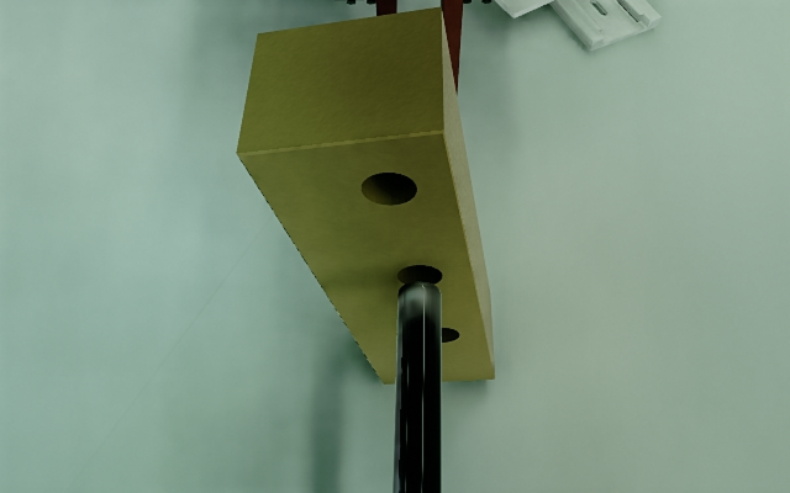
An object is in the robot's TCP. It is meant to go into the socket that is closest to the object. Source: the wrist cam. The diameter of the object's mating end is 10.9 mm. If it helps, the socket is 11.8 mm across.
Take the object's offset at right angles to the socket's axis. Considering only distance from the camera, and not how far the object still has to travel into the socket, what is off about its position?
It is too close to the camera
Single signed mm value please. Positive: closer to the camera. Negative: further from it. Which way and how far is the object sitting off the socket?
1.8
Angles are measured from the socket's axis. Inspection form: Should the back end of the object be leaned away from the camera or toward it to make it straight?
The back end should be leaned 5.2° toward the camera.
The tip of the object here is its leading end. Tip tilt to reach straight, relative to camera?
5.2° away from the camera.
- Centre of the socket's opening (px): x=419, y=276
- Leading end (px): x=419, y=287
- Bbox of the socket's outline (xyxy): [397, 265, 442, 286]
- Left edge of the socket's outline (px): x=397, y=276
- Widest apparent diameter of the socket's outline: 46 px
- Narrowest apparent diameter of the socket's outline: 21 px
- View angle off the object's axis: 68.0°
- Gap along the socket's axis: 4.1 mm
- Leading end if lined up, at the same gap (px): x=419, y=290
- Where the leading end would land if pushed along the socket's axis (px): x=419, y=273
